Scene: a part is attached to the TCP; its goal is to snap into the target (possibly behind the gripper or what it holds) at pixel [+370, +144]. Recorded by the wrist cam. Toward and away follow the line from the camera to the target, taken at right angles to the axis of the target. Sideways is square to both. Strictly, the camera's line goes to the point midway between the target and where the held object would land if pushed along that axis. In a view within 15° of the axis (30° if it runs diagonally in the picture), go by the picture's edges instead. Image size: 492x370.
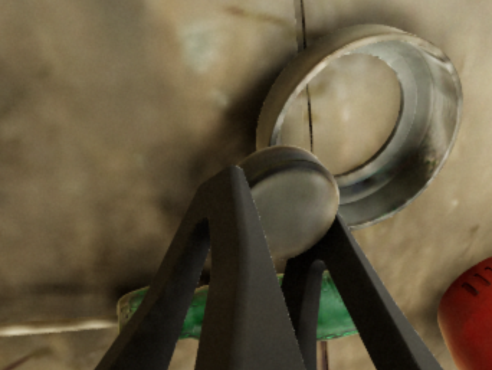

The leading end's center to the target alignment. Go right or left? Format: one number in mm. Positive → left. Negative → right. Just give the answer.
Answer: -30.0

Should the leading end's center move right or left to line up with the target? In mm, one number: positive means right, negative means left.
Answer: 30.0

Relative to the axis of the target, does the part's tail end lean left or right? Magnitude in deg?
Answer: Left, 1°
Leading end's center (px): [272, 194]
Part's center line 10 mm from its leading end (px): [285, 215]
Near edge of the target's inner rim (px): [319, 72]
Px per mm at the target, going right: 3.6
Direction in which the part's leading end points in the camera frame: [-0.36, -0.53, 0.77]

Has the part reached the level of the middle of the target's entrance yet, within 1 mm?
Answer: Yes
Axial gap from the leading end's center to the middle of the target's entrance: 0.7 mm
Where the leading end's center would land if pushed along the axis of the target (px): [271, 193]
